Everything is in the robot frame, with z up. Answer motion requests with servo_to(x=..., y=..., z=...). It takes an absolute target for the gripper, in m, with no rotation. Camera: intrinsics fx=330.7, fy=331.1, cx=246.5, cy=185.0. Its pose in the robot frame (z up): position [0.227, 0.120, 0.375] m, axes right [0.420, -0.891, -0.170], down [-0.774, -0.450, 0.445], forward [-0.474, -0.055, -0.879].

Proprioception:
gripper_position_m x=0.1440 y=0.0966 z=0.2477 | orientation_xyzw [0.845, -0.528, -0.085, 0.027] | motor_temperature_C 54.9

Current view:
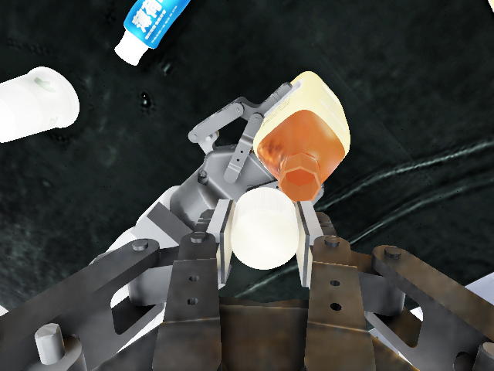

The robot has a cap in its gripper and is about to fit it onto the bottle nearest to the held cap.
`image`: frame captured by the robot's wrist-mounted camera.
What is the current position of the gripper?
x=0.1440 y=0.0966 z=0.2477
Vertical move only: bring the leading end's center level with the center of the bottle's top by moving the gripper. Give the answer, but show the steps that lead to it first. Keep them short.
Now at x=0.1440 y=0.0966 z=0.2477
Move by x=0.0000 y=0.0000 z=-0.0311
x: 0.1440 + 0.0000 = 0.1440
y: 0.0966 + 0.0000 = 0.0966
z: 0.2477 - 0.0311 = 0.2166
Final answer: servo_to(x=0.1440, y=0.0966, z=0.2166)
